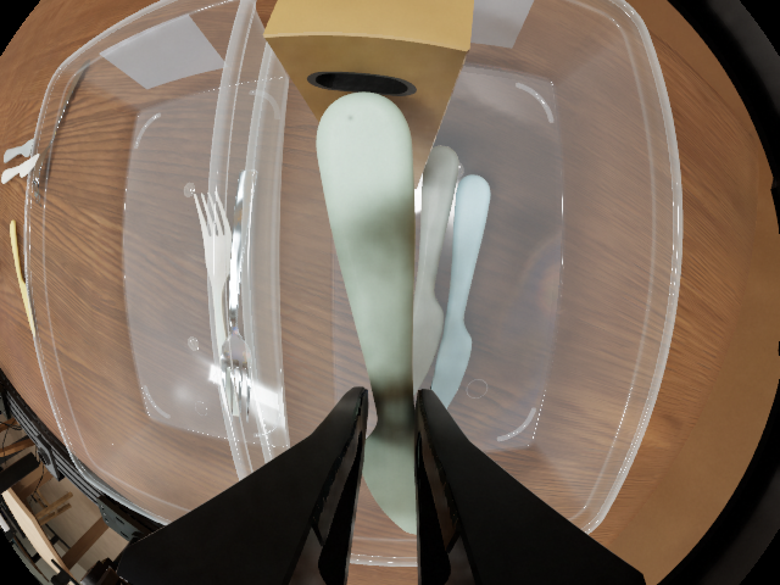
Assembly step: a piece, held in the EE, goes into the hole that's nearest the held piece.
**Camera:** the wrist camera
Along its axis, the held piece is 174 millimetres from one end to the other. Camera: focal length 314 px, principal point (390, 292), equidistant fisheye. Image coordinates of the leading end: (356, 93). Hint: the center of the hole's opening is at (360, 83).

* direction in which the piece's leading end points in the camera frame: [-0.11, -0.94, -0.33]
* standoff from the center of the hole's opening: 4.1 mm
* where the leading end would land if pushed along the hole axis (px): (360, 79)
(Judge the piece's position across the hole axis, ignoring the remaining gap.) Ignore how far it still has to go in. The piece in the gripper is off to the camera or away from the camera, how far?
To the camera, 2.1 mm.
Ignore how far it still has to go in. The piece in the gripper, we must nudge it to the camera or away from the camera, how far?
Away from the camera, 2.1 mm.
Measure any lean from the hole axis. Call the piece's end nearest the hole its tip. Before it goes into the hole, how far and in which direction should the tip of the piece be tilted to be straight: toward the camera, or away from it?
8° away from the camera
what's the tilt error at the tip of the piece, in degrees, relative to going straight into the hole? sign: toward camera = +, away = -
+8°
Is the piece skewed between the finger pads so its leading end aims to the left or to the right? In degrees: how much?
left, 8°
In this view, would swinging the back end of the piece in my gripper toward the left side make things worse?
No
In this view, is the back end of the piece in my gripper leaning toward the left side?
No
